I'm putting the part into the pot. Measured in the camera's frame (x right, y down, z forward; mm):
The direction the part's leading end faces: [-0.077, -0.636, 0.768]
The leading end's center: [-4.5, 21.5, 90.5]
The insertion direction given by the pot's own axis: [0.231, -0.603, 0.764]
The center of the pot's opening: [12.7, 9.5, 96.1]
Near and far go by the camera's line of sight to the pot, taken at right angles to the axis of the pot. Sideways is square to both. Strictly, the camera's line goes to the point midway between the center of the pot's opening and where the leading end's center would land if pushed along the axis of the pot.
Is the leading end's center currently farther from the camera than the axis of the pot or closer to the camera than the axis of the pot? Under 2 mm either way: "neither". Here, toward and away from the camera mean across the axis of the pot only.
Farther

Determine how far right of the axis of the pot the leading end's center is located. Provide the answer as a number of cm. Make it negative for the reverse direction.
-1.29

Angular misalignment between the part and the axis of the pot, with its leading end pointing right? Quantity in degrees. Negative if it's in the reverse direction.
-17.8
